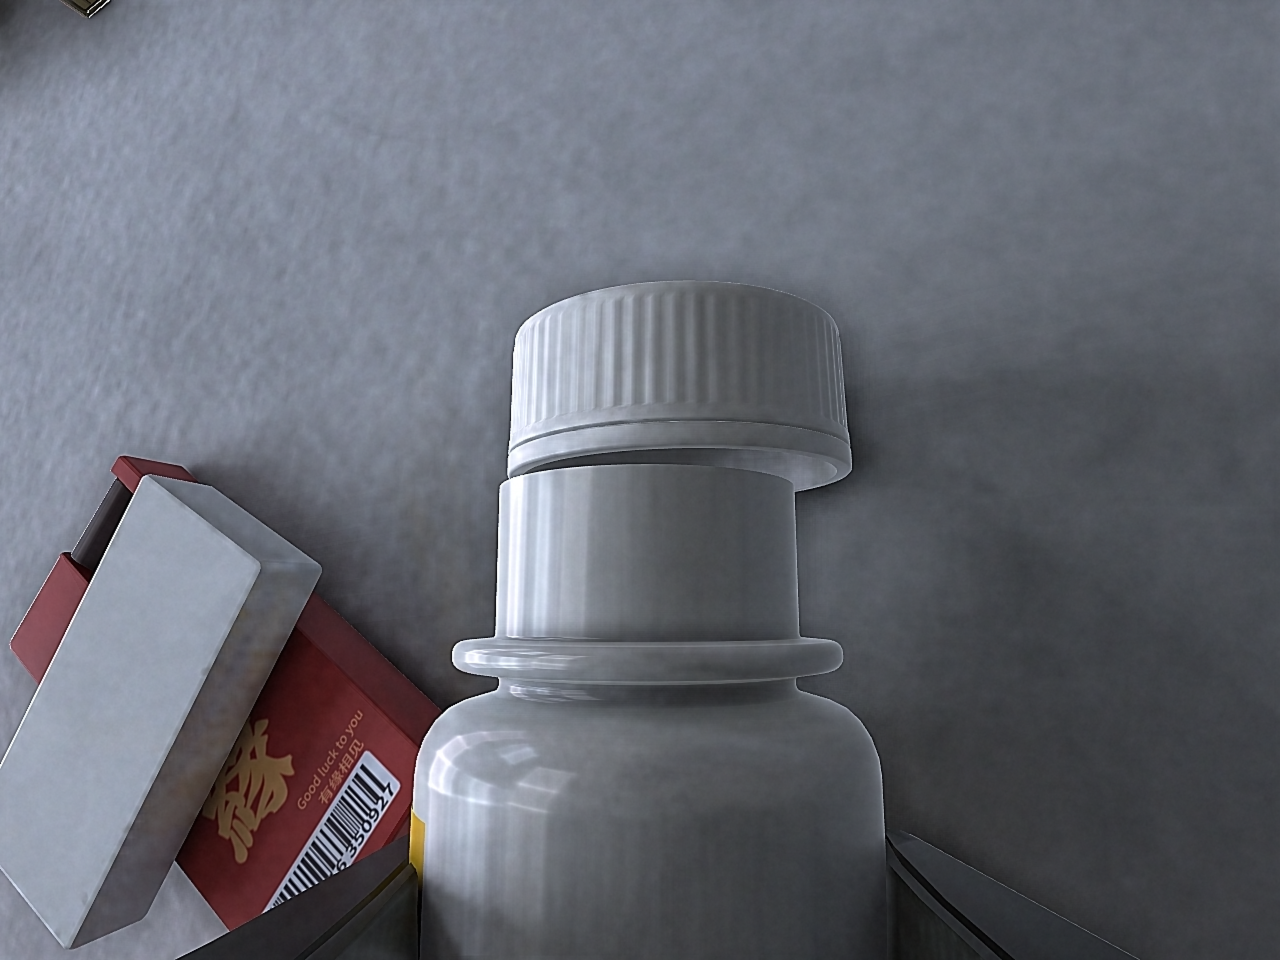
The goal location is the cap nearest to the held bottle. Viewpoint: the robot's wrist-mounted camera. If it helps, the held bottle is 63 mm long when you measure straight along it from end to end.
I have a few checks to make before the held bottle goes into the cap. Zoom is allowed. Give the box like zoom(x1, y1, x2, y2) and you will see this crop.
zoom(220, 170, 1010, 960)
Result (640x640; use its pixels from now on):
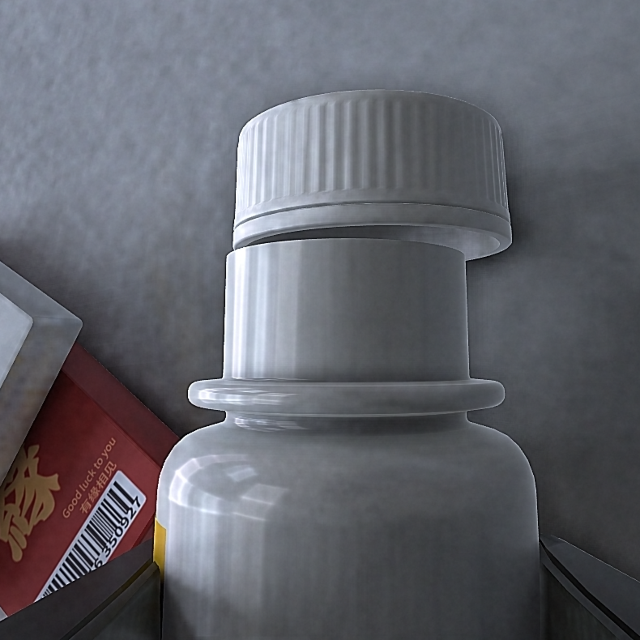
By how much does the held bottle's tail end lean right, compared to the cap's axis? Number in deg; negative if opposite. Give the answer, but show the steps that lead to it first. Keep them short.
Leading end at (345, 260)
30 mm back along its center line: (346, 563)
If it were straight, that would be at (349, 563)
The difference has a component of 3.3 px left
At about 10.22 px/mm, that's 3.3 / 10.22 = 0.3 mm
Its tail end leans asin(0.3 / 30) = 1° that way, so its leading end points right
Final answer: -1
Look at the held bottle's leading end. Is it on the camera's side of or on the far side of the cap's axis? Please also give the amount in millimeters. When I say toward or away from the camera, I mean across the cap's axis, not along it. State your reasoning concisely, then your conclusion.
Leading end at (345, 260), cap at (371, 250)
Gap along the axis ≈ 2.4 mm
Pushed straight in, it lands at (345, 238)
Its miss has a component of 12.9 px towards the camera
Scale that way ≈ 1.54 px/mm
Offset = 12.9 / 1.54 = 8.4 mm
Final answer: camera's side, 8.4 mm
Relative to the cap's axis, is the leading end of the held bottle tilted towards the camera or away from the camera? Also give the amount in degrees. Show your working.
If it were straight, the held bottle would be seen about 81° from end-on
It's seen about 81° from end-on
Its tail end leans 81 - 81 = 0°
Final answer: 0°
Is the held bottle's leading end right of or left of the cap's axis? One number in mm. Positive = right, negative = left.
-2.9
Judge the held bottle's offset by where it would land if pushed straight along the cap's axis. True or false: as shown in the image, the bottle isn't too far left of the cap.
False
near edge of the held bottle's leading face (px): (342, 238)
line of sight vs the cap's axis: 81°
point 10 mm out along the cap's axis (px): (373, 335)
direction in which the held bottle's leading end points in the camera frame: [0.00, -0.99, 0.17]
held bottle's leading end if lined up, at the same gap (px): (371, 270)
